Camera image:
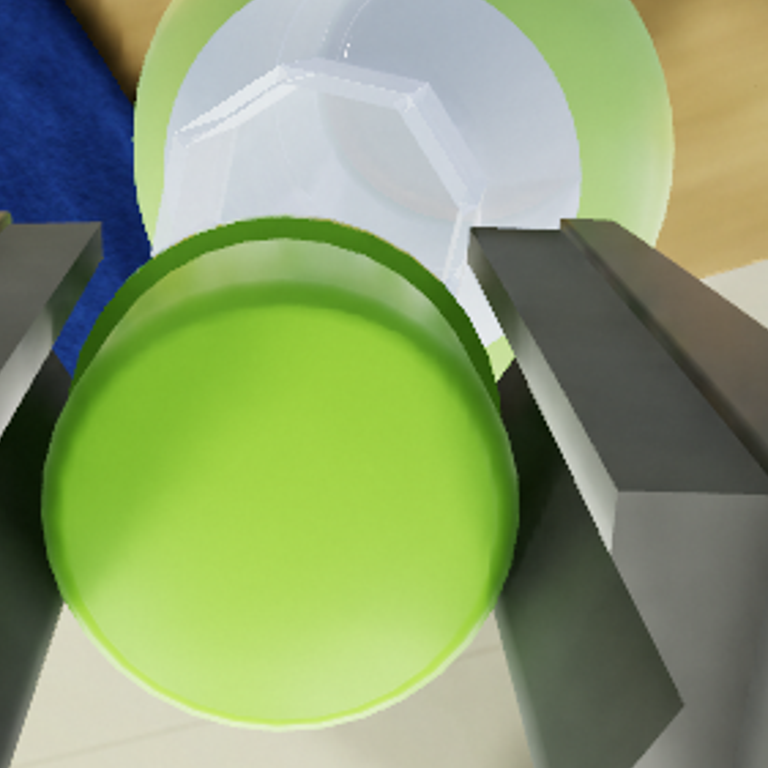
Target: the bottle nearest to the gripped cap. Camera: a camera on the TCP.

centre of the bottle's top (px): (310, 230)
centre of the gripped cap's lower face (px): (283, 428)
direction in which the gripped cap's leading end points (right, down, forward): [0.04, -0.37, 0.93]
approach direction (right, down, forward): [0.21, -0.40, 0.89]
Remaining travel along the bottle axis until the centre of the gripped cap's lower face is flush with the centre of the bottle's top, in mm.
Unclear from nearly end-on: roughly 3 to 15 mm. A look from the side would help.
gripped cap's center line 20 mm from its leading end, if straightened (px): (225, 523)
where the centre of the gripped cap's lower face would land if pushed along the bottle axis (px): (305, 392)
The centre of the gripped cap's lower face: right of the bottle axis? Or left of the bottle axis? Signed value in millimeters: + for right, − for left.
-0.2
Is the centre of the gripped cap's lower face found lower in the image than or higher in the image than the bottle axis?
lower
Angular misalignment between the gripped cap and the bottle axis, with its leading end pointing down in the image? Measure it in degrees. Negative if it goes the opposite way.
2.6
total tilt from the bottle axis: 10.2°
